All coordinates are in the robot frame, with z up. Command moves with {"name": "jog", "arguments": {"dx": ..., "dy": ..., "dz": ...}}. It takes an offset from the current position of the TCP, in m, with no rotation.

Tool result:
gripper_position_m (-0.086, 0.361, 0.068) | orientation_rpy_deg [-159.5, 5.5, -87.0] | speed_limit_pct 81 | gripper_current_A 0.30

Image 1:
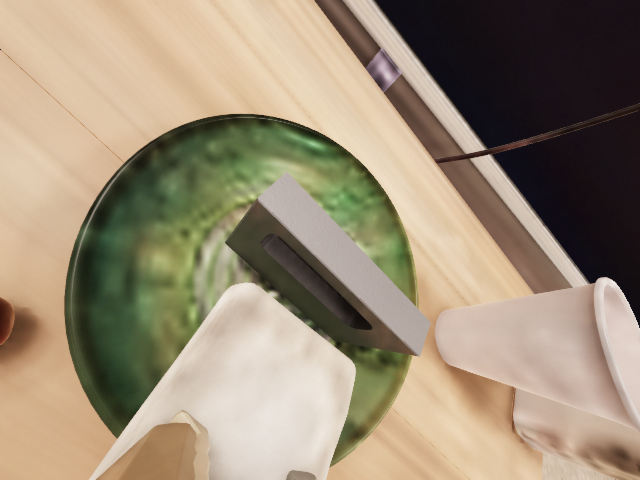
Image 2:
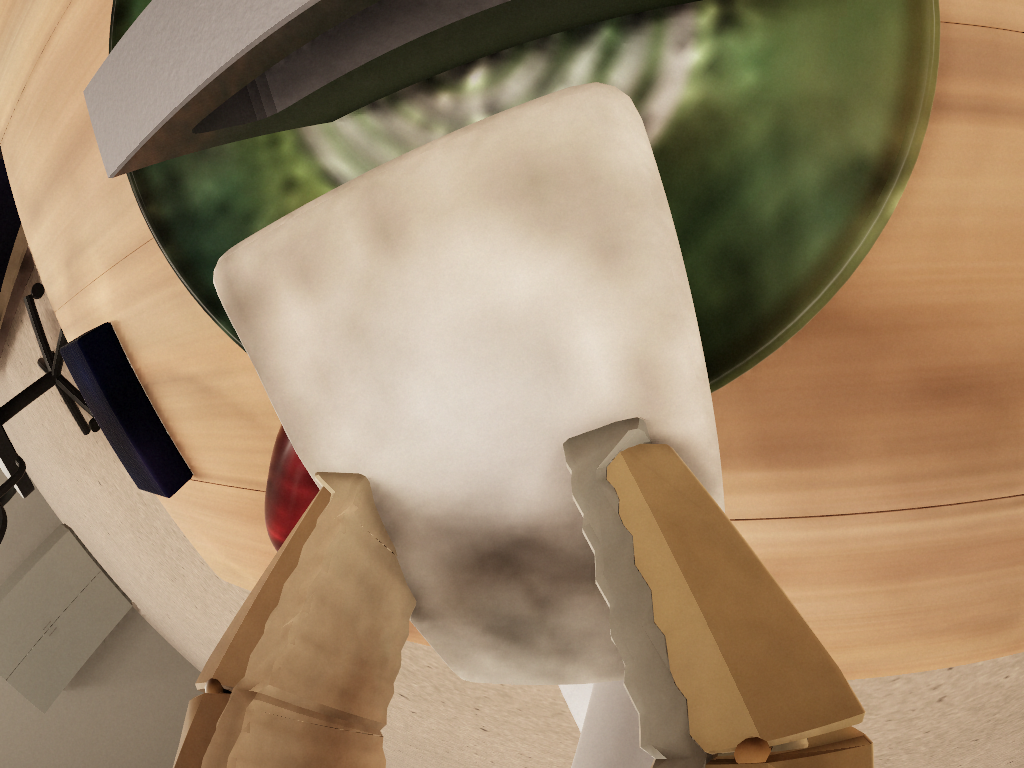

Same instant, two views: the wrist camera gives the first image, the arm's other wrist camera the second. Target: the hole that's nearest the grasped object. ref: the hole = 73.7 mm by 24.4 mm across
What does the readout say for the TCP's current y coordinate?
0.361 m
